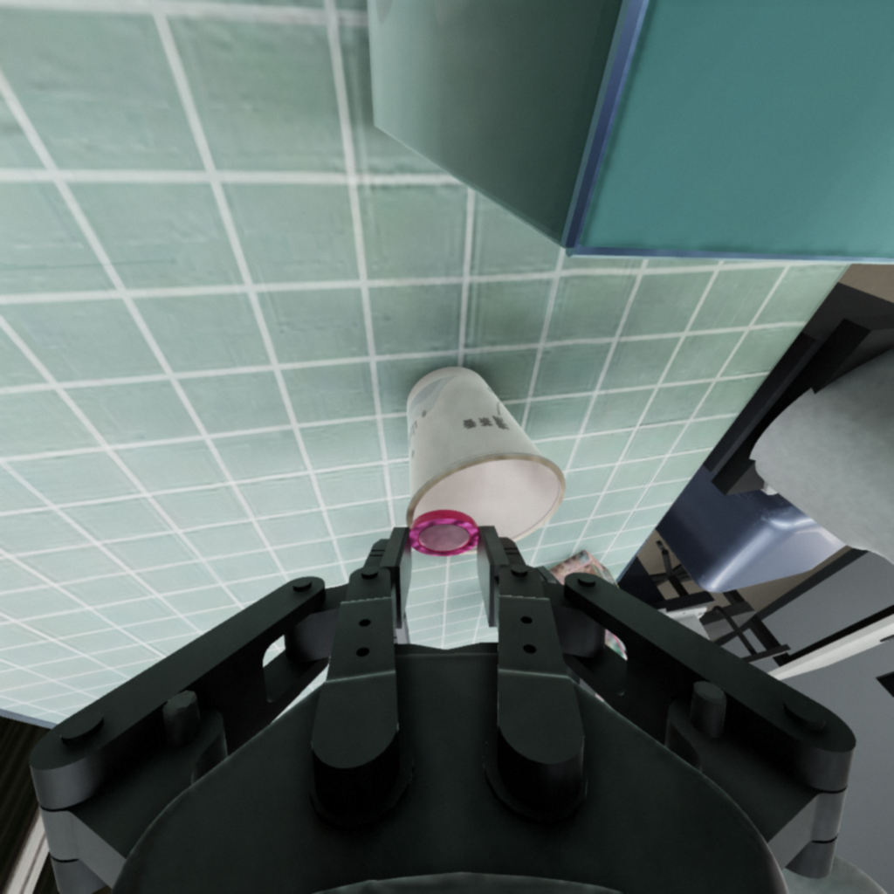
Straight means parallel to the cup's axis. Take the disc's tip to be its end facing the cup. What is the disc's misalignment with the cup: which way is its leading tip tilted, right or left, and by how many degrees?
Right, 11 degrees
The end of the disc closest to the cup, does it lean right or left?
It leans right.
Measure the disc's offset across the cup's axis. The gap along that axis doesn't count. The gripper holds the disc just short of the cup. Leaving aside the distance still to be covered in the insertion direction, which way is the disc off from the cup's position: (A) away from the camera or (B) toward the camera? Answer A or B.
B
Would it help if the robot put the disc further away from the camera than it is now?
Yes
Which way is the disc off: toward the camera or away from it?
Toward the camera, 7.4 mm.
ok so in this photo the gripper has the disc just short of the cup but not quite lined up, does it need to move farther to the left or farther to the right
farther to the right
